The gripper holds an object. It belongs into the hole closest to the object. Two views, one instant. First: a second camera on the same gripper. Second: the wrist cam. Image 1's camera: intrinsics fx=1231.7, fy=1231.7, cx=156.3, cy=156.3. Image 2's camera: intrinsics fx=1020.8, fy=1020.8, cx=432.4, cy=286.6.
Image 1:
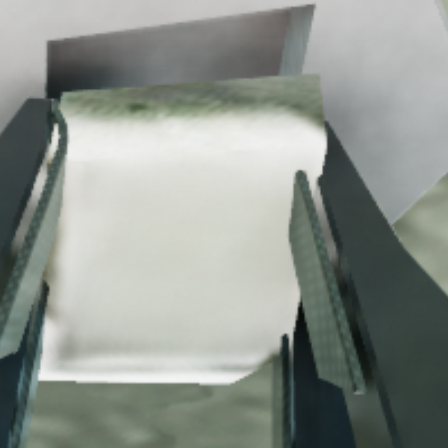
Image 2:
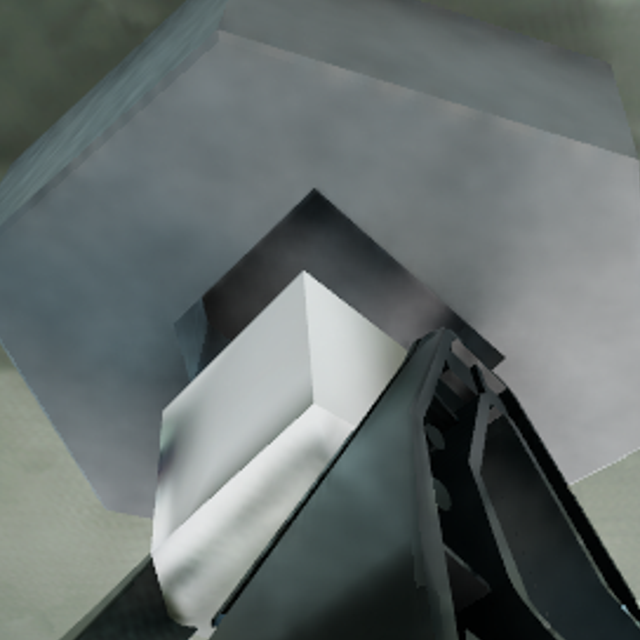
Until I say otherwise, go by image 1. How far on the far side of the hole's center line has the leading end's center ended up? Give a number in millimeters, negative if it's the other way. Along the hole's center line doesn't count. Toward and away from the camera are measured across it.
0.3
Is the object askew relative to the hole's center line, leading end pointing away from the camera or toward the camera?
away
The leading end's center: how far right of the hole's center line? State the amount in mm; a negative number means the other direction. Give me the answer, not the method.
0.2
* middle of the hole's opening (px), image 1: (170,125)
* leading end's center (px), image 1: (177,184)
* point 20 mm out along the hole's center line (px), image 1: (180,219)
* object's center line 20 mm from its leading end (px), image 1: (171,280)
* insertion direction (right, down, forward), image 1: [-0.06, -0.64, 0.76]
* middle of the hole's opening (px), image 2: (332,363)
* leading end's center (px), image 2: (322,435)
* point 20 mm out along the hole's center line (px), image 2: (320,483)
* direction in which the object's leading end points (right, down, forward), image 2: [-0.15, -0.62, 0.77]
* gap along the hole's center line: 12.6 mm
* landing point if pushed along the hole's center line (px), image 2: (329,363)
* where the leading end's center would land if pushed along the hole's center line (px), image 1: (171,126)
